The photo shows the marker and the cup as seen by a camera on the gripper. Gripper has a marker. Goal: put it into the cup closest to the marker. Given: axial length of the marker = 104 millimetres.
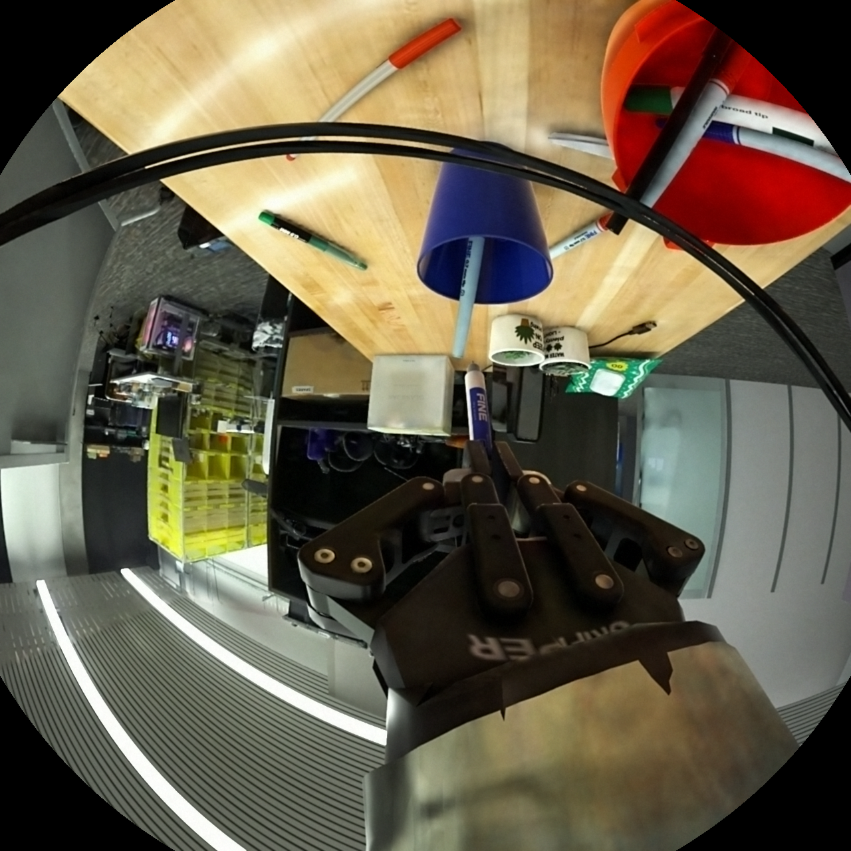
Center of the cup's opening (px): [484, 275]
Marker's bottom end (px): [472, 360]
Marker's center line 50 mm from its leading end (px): [478, 422]
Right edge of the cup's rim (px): [549, 280]
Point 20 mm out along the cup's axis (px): [484, 305]
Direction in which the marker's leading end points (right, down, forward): [0.02, -0.80, 0.60]
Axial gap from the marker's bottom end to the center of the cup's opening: 44.7 mm
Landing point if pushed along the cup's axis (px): [474, 299]
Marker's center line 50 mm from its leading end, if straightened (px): [468, 438]
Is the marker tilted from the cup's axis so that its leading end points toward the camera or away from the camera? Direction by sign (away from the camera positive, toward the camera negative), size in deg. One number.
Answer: 32
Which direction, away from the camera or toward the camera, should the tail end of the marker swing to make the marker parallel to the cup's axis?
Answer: Away
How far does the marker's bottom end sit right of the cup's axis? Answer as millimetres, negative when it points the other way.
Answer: -6.2
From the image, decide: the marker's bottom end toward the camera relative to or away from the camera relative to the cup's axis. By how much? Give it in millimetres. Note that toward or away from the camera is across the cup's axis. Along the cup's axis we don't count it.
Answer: Away, 32.4 mm
